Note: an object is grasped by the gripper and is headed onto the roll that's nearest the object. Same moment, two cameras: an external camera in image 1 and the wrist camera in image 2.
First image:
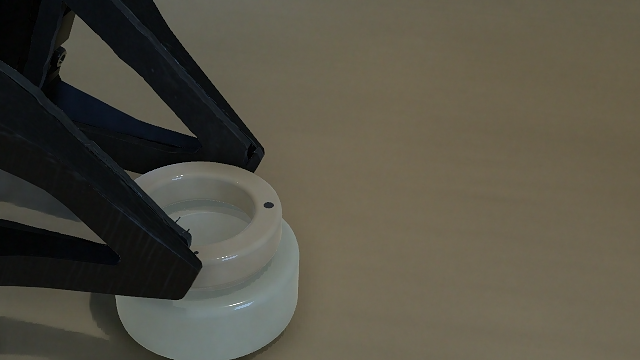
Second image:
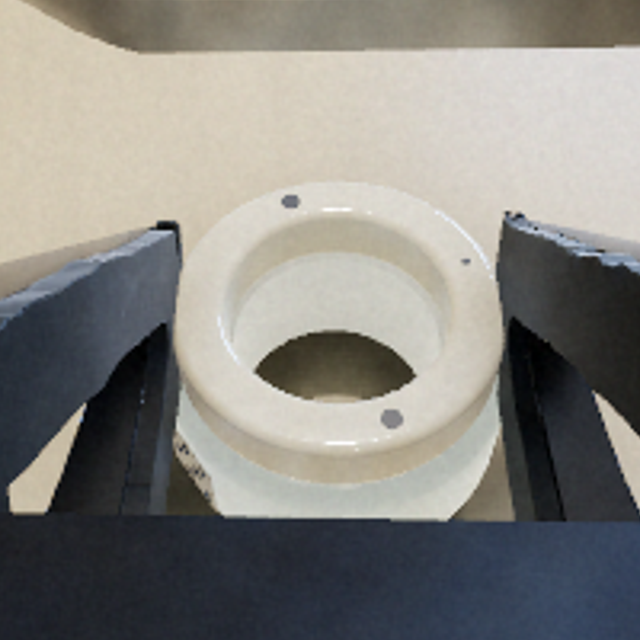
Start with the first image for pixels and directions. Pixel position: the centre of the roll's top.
(206, 245)
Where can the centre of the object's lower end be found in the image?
(198, 235)
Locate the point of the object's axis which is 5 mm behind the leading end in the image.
(197, 218)
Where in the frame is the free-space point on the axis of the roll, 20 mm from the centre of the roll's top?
(203, 176)
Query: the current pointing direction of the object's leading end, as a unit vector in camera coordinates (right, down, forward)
[-0.05, 0.82, 0.57]
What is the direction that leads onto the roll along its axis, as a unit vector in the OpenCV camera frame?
[-0.04, 0.81, 0.58]
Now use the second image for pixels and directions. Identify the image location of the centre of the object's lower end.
(336, 339)
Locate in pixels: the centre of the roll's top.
(336, 340)
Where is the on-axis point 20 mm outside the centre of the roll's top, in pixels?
(338, 239)
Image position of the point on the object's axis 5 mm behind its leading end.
(336, 316)
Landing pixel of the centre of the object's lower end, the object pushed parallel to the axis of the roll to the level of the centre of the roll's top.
(336, 352)
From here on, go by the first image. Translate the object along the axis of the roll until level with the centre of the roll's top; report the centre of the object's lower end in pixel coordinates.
(198, 244)
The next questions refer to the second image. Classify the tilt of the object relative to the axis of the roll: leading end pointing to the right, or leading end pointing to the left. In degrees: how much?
1° right
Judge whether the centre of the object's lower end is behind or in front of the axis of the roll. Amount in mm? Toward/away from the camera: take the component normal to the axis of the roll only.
2 mm in front
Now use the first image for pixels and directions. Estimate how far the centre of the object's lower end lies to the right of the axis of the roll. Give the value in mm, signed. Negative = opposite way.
-2
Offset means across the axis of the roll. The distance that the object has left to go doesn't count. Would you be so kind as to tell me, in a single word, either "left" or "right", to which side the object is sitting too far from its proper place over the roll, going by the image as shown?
left
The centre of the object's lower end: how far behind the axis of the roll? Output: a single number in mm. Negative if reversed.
1
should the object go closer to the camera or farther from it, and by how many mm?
closer to the camera, 1 mm
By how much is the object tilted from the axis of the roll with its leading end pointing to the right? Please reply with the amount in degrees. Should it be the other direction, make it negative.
0
